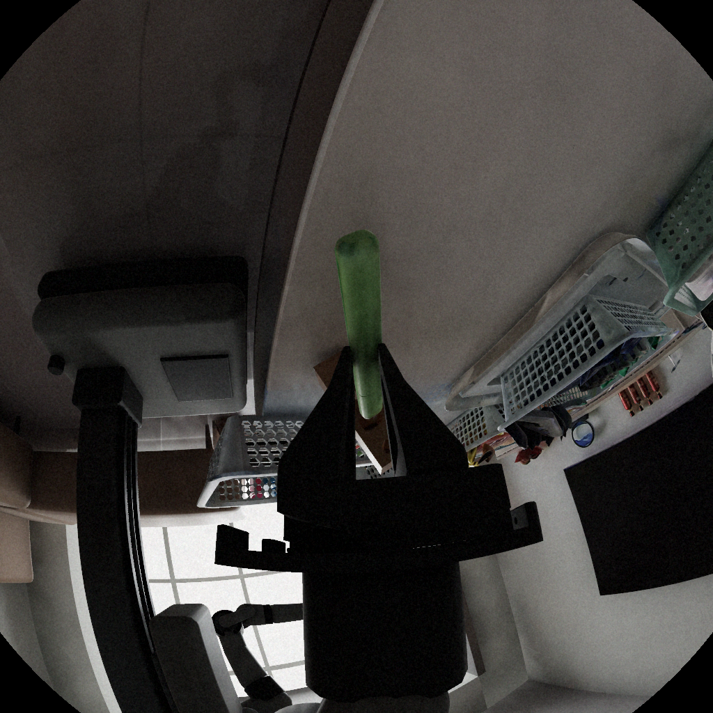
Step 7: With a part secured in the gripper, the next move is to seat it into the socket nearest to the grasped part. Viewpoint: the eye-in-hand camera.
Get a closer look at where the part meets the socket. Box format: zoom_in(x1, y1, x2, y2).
zoom_in(330, 350, 430, 450)
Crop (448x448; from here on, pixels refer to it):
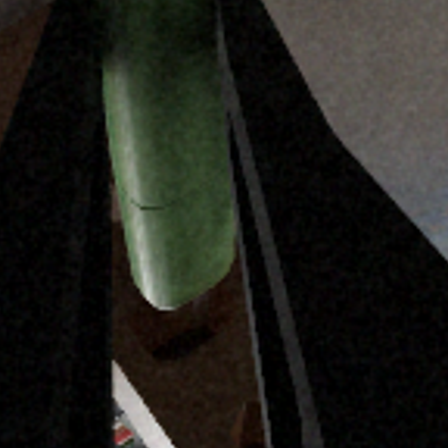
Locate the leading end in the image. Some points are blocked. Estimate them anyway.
(184, 277)
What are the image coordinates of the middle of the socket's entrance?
(183, 315)
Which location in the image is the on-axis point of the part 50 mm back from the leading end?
(171, 113)
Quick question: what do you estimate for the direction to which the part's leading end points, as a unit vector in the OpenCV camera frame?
[0.07, 0.57, 0.82]
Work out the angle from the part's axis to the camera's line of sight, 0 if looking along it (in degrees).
25°
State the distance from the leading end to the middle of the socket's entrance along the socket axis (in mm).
20 mm
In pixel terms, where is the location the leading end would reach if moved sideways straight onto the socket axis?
(183, 277)
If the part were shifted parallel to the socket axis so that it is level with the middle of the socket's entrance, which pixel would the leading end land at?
(184, 315)
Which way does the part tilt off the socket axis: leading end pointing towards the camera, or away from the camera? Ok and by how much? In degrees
Towards, 5°
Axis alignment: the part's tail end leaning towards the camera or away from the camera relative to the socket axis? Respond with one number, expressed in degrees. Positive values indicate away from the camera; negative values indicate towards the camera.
5
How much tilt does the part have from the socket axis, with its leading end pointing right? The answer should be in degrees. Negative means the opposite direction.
1
